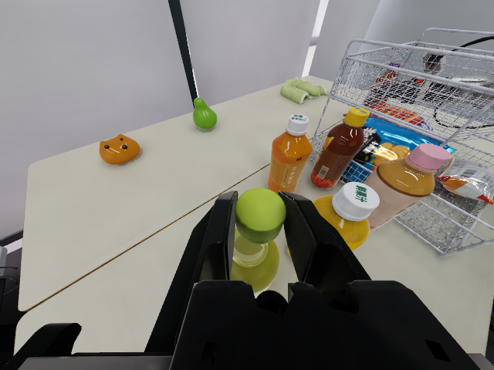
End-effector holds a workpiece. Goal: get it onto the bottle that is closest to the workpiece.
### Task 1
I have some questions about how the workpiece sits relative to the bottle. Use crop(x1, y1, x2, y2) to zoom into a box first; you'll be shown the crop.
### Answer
crop(220, 170, 320, 270)
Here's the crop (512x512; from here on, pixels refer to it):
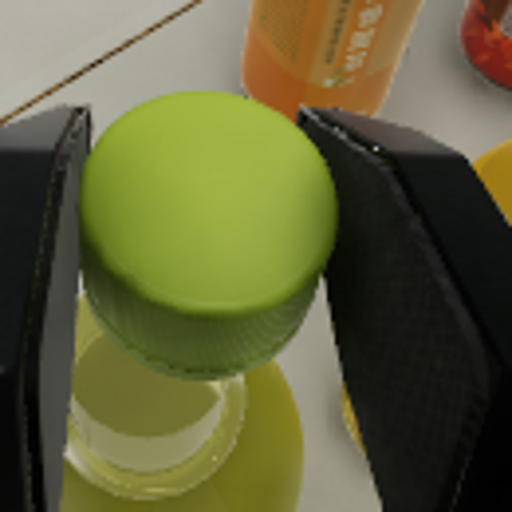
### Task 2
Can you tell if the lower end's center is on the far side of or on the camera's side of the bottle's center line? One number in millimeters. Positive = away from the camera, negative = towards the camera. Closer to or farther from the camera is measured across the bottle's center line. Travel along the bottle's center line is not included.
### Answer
4.4
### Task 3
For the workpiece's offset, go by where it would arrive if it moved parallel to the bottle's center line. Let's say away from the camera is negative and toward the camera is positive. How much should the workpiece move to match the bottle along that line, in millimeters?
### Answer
+4.4 mm
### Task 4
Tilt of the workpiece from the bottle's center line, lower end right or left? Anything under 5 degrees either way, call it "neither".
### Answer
neither
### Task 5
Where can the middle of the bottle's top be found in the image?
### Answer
(146, 346)
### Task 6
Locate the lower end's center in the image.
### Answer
(196, 264)
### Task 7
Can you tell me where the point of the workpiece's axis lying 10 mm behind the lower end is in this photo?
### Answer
(202, 225)
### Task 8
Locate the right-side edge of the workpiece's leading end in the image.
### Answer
(312, 275)
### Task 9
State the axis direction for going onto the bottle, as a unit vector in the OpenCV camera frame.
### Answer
[0.00, 0.64, 0.76]
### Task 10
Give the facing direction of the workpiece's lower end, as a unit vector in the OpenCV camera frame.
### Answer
[-0.01, 0.64, 0.77]
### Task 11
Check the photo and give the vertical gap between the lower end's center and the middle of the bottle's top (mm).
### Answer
17.4
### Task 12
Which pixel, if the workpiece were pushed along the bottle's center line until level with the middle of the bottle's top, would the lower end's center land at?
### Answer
(189, 320)
